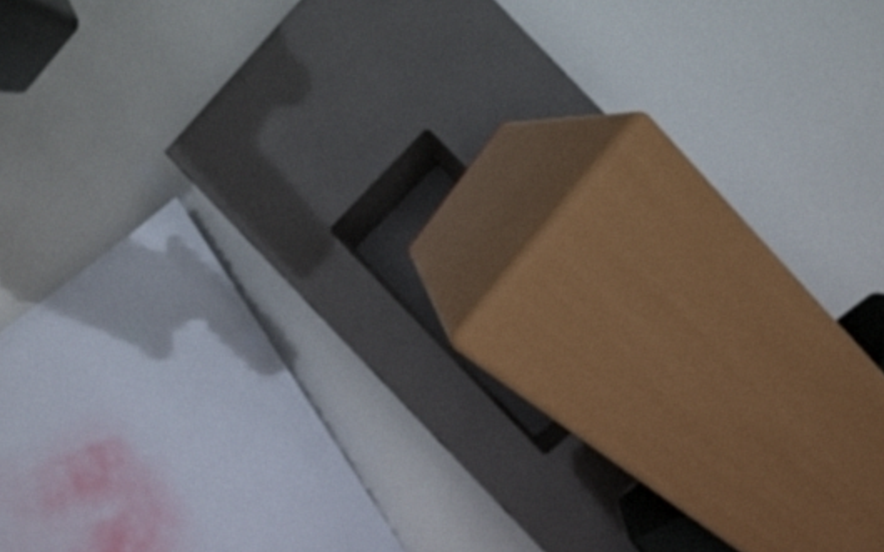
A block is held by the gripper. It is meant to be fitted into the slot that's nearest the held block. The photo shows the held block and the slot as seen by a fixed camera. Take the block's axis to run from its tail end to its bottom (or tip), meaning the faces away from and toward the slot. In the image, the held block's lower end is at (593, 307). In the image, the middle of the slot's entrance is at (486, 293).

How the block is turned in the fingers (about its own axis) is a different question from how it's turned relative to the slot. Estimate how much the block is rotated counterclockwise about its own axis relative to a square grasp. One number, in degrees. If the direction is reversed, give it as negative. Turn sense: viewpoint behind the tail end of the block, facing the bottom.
+7
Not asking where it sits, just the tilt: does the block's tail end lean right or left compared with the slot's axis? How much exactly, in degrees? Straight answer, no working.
13 deg right
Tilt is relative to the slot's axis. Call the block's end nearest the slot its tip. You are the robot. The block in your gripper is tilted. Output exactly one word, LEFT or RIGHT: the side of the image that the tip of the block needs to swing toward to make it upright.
RIGHT
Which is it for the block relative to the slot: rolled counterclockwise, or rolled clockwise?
counterclockwise
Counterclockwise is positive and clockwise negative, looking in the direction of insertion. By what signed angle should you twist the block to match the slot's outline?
-8°
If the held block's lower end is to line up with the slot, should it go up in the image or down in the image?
up
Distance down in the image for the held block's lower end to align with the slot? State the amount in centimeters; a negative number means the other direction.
-0.34
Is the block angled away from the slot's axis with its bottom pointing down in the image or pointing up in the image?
up
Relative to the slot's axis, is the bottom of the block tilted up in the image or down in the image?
up
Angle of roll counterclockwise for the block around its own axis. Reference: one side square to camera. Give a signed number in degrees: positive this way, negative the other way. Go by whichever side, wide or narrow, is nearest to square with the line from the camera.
-4
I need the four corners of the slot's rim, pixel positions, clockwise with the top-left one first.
(427, 126), (652, 360), (545, 456), (328, 229)
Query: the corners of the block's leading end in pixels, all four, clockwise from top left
(504, 118), (750, 353), (658, 445), (404, 251)
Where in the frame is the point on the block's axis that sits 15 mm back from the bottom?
(656, 352)
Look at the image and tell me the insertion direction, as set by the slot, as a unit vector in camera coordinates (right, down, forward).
[0.10, -0.07, 0.99]
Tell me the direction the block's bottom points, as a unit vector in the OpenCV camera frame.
[-0.13, -0.41, 0.90]
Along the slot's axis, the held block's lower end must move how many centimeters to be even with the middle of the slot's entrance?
Can't tell exactly when looking along the axis: roughly 1.10 to 2.20 cm. A side view would help.
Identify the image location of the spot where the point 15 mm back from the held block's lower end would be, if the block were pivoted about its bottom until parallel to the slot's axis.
(625, 296)
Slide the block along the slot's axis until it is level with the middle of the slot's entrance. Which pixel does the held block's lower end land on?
(570, 314)
